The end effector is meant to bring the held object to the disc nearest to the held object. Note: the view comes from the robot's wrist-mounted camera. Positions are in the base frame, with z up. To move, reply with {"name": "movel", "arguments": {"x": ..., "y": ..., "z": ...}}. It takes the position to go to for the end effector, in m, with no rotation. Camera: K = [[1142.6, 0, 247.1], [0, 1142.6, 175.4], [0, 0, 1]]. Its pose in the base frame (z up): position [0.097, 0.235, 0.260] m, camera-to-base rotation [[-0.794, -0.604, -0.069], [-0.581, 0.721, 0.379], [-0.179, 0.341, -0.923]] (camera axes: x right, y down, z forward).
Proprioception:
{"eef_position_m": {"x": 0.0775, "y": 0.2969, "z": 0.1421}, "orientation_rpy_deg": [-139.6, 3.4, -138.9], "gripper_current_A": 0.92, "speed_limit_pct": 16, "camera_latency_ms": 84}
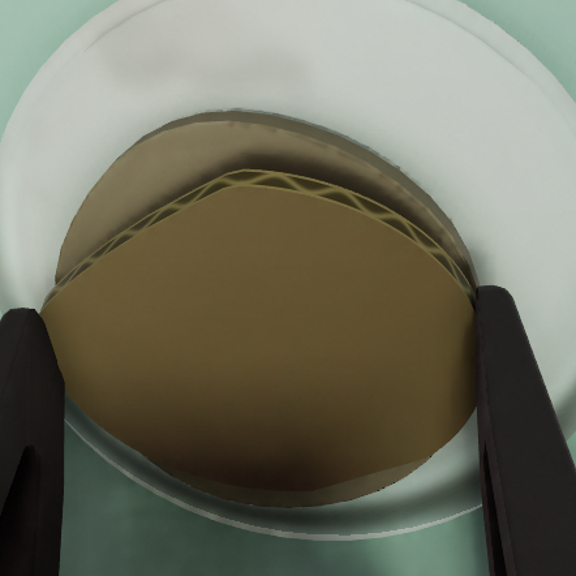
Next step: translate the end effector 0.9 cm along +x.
{"name": "movel", "arguments": {"x": 0.0865, "y": 0.2969, "z": 0.1421}}
